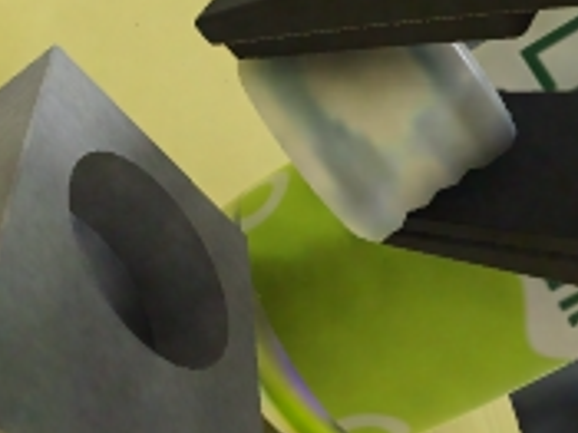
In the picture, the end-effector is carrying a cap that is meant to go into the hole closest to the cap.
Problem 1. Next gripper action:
Tilt the cap's back end 5 degrees down in the image and 7 degrees towards the camera, pivoting on its leading end. Move the cap 1.5 mm down in the image and 3.7 mm towards the camera. Then push it straight in.
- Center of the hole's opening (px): (154, 256)
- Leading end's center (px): (302, 152)
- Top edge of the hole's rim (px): (91, 151)
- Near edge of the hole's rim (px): (100, 291)
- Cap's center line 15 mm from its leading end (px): (400, 79)
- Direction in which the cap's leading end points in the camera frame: [-0.79, 0.58, 0.20]
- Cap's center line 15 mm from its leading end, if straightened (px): (406, 88)
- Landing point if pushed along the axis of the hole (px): (159, 240)
